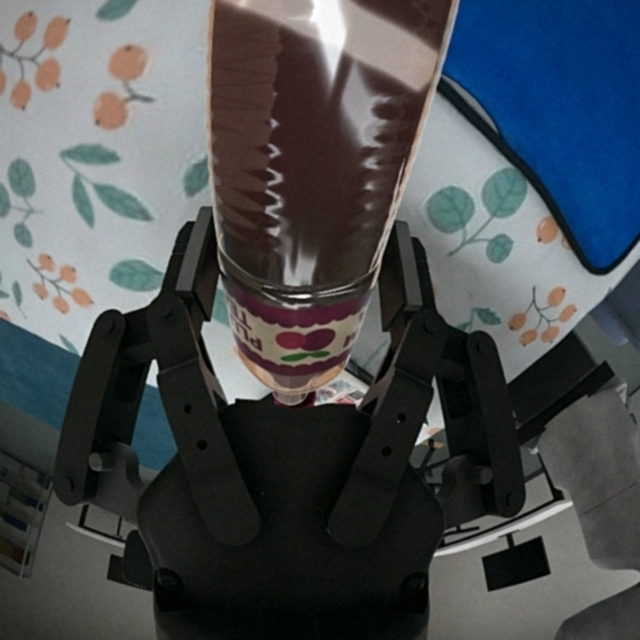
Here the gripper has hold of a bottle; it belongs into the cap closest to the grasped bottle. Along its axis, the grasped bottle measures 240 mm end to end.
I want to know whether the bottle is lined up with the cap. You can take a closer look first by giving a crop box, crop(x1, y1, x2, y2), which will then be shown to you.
crop(200, 280, 370, 450)
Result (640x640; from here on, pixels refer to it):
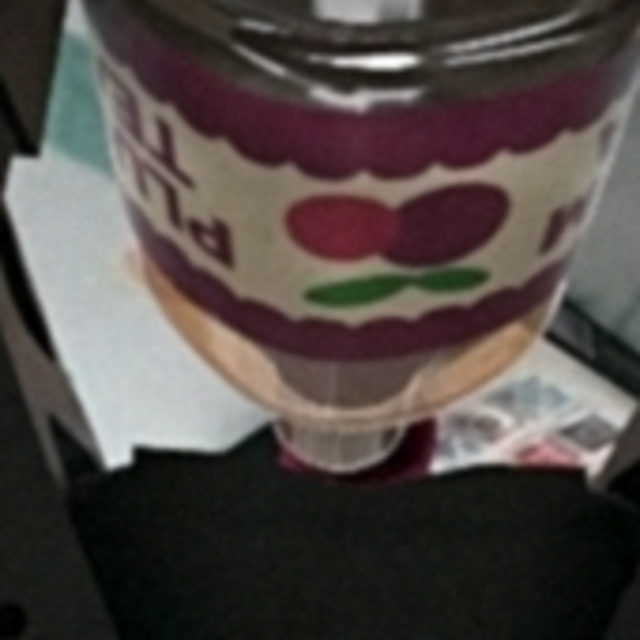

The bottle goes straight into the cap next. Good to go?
No. Swing the bottle's back end 12.0° away from the camera, pivoting on its leading end. Move the bottle 4 mm right and 4 mm away from the camera. Then push it straight in.
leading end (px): [339, 407]
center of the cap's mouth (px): [359, 427]
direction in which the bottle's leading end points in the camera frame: [-0.11, 0.61, 0.78]
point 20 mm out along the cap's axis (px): [366, 363]
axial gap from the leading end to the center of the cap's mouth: 11 mm
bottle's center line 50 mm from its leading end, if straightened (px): [354, 214]
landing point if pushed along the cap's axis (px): [337, 440]
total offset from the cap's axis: 5 mm
